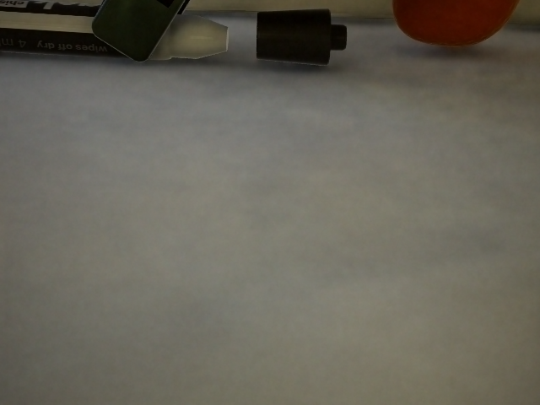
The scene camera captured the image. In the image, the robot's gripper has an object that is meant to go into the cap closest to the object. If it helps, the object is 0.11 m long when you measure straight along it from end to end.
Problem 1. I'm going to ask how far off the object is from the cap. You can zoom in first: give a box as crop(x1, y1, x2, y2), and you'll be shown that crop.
crop(150, 0, 270, 120)
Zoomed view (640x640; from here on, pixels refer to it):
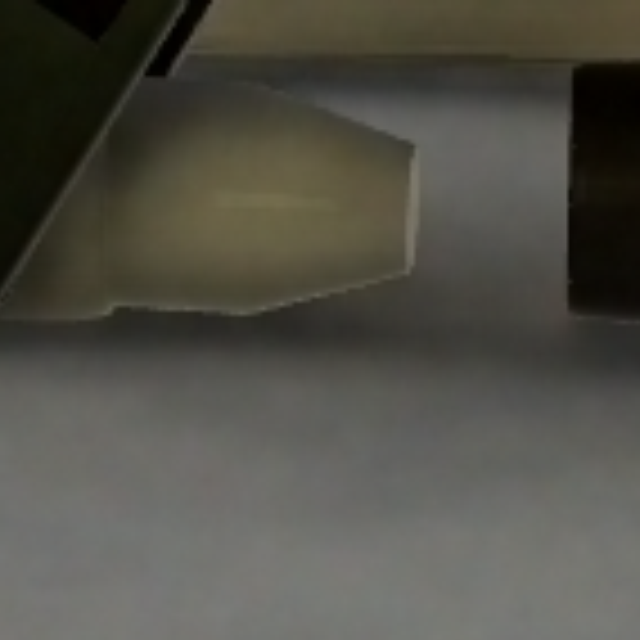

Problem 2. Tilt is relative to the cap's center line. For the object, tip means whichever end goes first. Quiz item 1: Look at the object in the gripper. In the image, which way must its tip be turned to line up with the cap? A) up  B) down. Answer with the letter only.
A

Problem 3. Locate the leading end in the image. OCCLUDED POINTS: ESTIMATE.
(413, 209)

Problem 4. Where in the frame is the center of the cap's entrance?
(570, 190)

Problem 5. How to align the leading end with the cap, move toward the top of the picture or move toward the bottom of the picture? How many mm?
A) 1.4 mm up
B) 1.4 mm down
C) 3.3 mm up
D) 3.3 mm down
A

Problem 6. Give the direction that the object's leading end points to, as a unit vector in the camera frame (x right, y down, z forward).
[1.00, 0.07, -0.04]

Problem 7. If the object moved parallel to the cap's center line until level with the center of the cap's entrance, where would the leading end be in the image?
(568, 212)

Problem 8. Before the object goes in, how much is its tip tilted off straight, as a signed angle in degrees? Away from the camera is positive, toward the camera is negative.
-4°

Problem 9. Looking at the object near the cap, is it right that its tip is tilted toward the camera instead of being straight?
Yes

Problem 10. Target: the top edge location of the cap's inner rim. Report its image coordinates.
(572, 70)

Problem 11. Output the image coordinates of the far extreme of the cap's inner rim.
(568, 190)

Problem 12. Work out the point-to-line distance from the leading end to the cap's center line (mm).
7.2 mm
